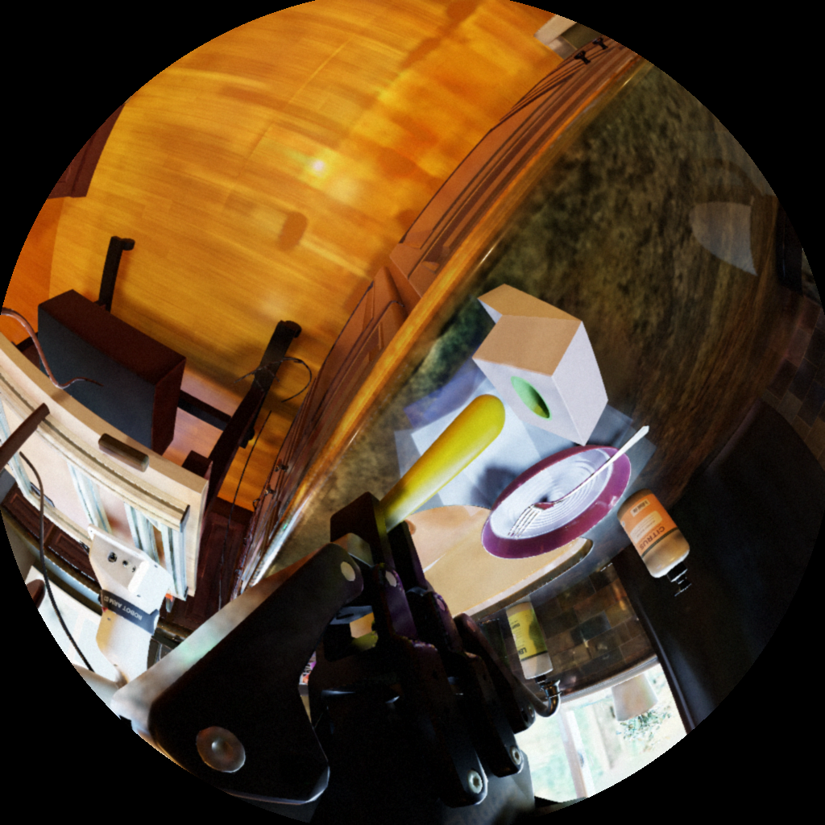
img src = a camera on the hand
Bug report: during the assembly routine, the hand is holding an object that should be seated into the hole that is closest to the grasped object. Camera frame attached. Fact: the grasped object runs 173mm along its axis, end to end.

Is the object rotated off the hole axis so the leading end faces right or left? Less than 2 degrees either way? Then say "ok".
right
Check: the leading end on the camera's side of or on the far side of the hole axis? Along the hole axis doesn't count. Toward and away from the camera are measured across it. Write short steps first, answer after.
Leading end at (501, 402), hole at (532, 399)
Gap along the axis ≈ 10.1 mm
Pushed straight in, it lands at (513, 384)
Its miss has a component of 2.2 px towards the camera
Scale that way ≈ 0.8 px/mm
Offset = 2.2 / 0.8 = 2.8 mm
=> camera's side
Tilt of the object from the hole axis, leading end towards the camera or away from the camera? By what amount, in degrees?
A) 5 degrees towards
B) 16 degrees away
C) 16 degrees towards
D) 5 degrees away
D
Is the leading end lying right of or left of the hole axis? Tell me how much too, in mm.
left, 10.8 mm
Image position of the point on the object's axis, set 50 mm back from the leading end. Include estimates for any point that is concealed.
(417, 486)
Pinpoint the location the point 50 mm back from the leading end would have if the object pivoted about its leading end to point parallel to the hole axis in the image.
(432, 499)
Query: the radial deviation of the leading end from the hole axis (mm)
11.1 mm
